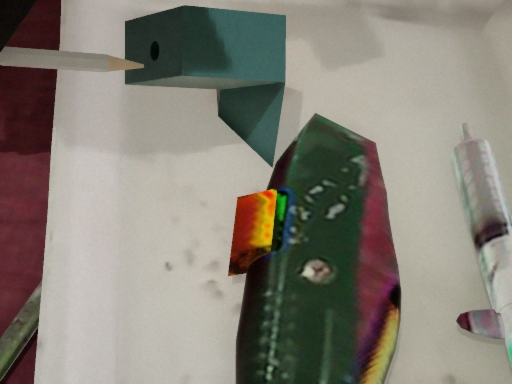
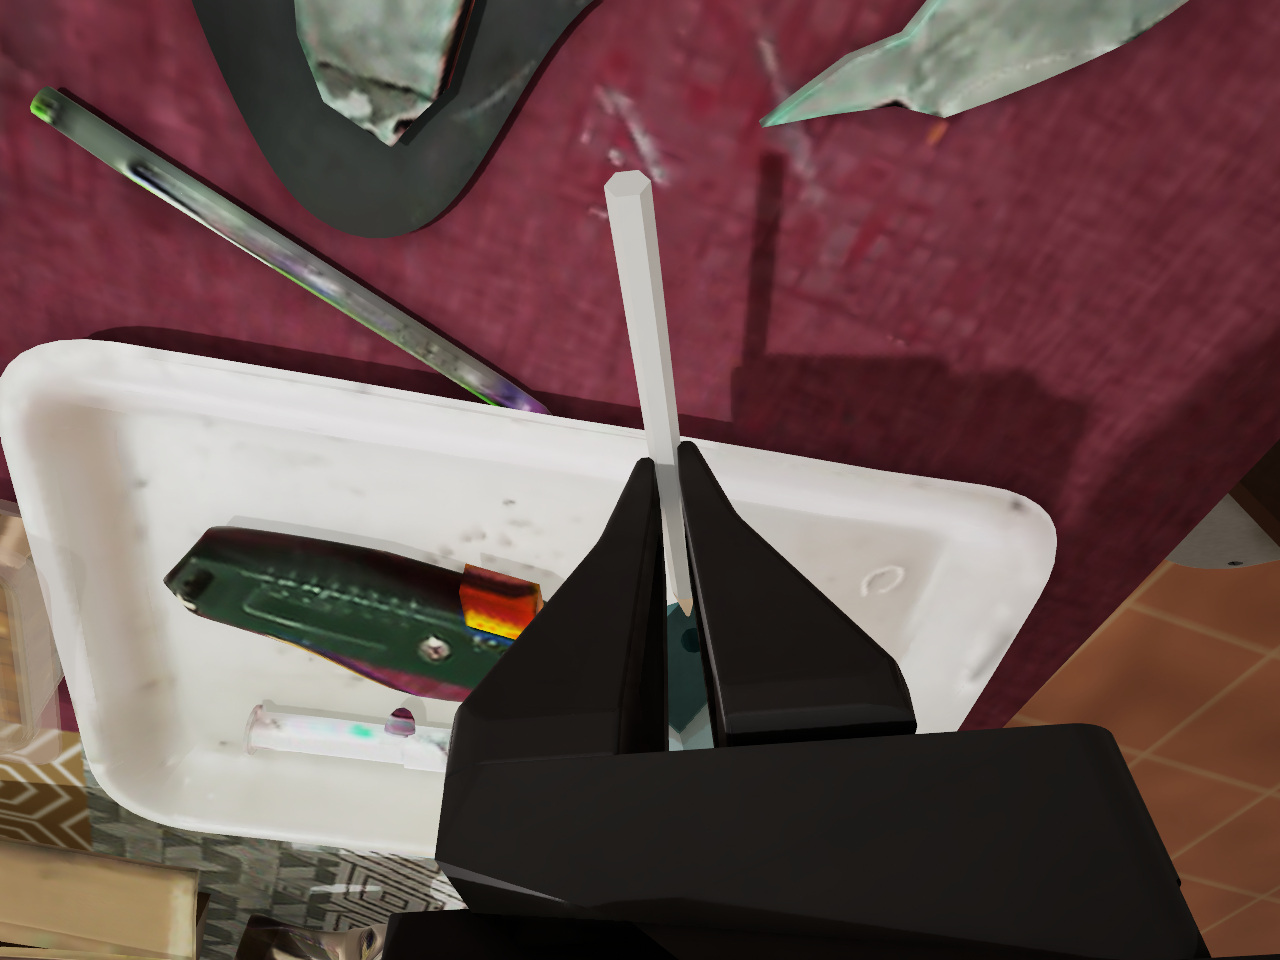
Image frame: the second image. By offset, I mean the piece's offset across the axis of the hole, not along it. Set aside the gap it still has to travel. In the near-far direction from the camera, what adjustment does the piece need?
Move it nearer the camera.
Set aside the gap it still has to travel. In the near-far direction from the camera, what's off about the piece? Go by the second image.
It's too far from the camera.
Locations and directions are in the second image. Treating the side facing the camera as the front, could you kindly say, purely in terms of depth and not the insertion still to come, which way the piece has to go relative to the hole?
Toward the front
